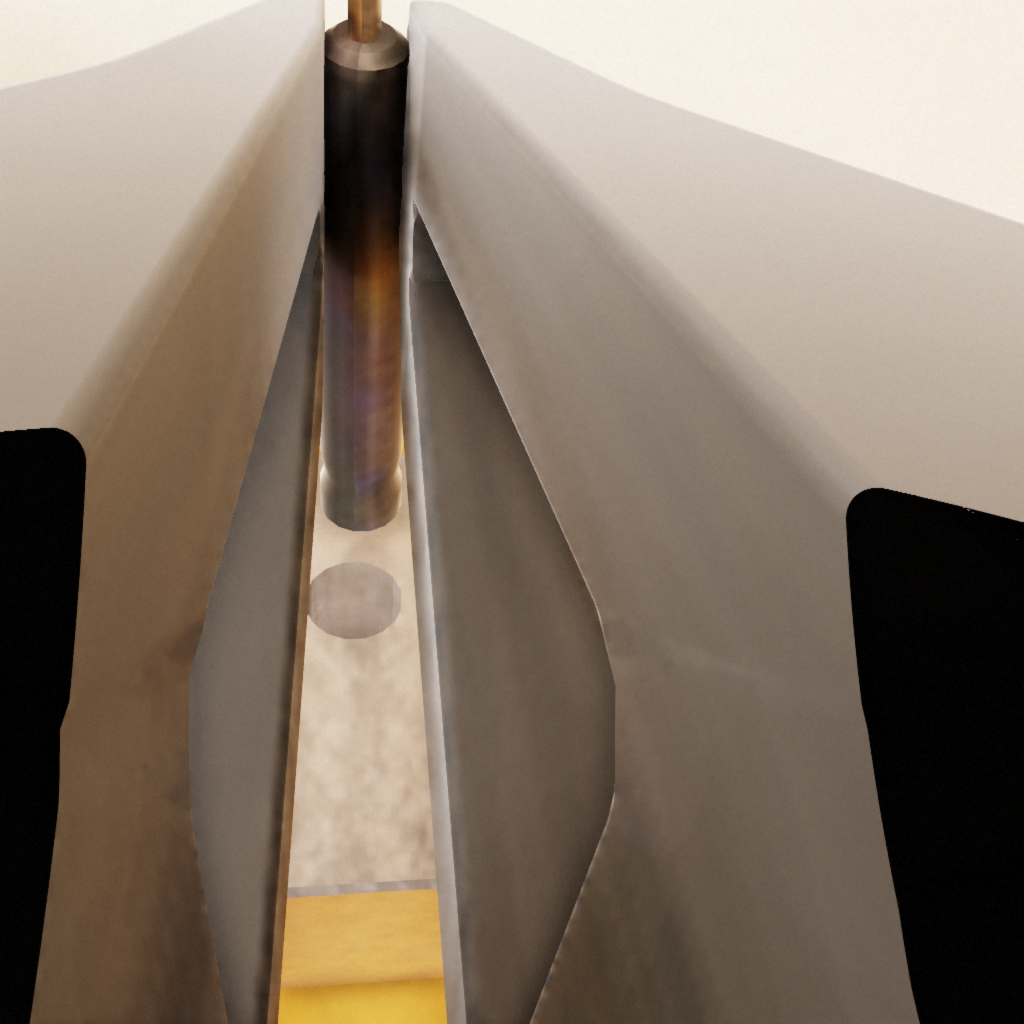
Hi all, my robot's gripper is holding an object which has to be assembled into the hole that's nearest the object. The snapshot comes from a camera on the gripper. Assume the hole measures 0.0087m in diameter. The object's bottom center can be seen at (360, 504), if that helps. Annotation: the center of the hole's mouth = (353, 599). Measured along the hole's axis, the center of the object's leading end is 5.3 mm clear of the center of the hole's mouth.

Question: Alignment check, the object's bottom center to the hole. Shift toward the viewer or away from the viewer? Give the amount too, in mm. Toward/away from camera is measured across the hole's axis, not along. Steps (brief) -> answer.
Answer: Bottom at (360, 504), hole at (353, 599)
Gap along the axis ≈ 5.3 mm
Pushed straight in, it lands at (360, 541)
Its miss has a component of 58.0 px away from the viewer
Scale that way ≈ 8.4 px/mm
Offset = 58.0 / 8.4 = 6.9 mm
So: toward, 6.9 mm

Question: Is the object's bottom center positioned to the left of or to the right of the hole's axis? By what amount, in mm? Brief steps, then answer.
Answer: Bottom at (360, 504), hole at (353, 599)
Gap along the axis ≈ 5.3 mm
Pushed straight in, it lands at (360, 541)
Its miss has a component of 7.2 px to the right
Scale that way ≈ 10.82 px/mm
Offset = 7.2 / 10.82 = 0.7 mm
So: right, 0.7 mm

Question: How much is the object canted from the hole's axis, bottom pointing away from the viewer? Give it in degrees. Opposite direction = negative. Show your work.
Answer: If it were straight, the object would be seen about 42° from end-on
It's seen about 38° from end-on
Its top leans 42 - 38 = 4° toward the viewer, so its bottom points away from the viewer
So: 4

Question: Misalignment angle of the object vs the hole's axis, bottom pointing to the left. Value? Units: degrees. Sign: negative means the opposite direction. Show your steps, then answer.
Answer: Bottom at (360, 504)
30 mm back along its center line: (361, 247)
If it were straight, that would be at (360, 232)
The difference has a component of 1.0 px to the right
At about 13.83 px/mm, that's 1.0 / 13.83 = 0.1 mm
Its top leans asin(0.1 / 30) = 0° that way
So: 0
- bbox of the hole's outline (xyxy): [305, 562, 402, 638]
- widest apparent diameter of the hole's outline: 98 px
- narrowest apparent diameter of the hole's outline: 77 px
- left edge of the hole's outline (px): (304, 600)
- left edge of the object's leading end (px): (320, 504)
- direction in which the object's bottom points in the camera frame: [-0.10, 0.62, 0.78]
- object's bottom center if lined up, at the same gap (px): (353, 563)
